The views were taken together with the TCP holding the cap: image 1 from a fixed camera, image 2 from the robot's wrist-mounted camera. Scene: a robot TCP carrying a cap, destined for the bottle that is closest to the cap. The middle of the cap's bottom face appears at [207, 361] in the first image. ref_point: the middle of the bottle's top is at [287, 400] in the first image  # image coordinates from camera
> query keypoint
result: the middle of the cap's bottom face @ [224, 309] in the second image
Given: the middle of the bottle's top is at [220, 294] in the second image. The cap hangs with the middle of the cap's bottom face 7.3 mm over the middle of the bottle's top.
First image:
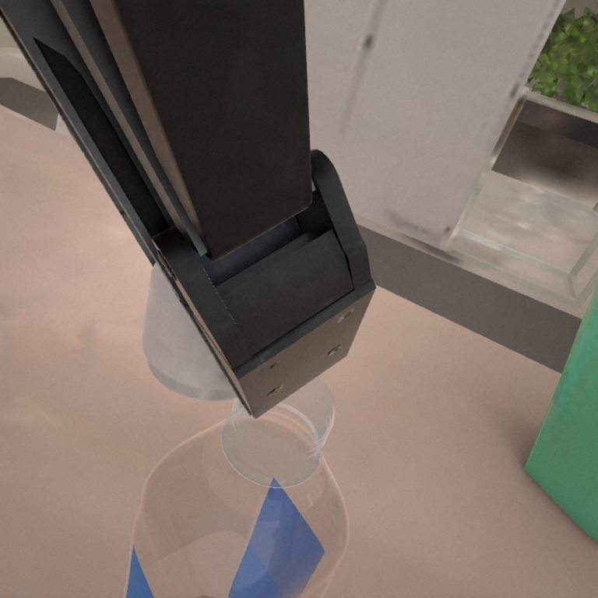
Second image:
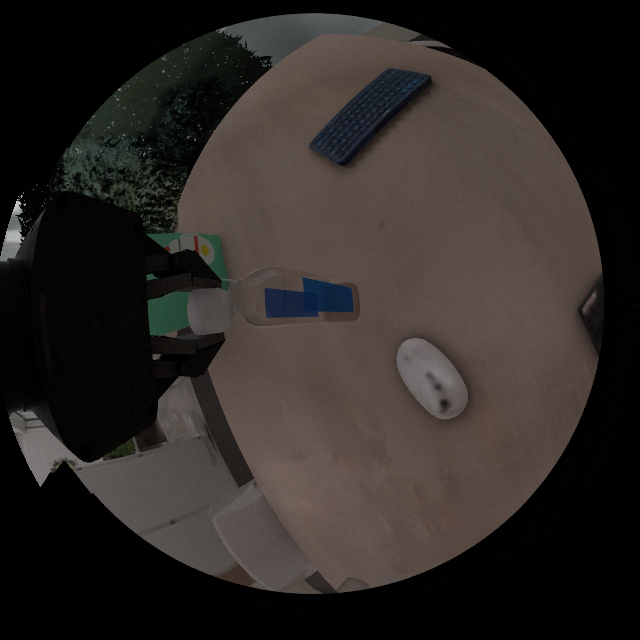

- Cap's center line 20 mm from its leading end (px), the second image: [199, 311]
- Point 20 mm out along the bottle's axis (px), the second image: [199, 293]
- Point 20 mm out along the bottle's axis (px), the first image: [307, 343]
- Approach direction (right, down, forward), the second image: [0.57, -0.02, 0.82]
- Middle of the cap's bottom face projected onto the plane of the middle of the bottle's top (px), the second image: [232, 309]

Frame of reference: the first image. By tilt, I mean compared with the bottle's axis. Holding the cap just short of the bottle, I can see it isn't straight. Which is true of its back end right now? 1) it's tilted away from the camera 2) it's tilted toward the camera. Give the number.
1

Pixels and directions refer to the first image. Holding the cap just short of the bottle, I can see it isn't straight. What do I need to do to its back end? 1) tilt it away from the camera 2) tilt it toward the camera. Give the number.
2
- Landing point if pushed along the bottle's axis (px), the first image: [203, 382]
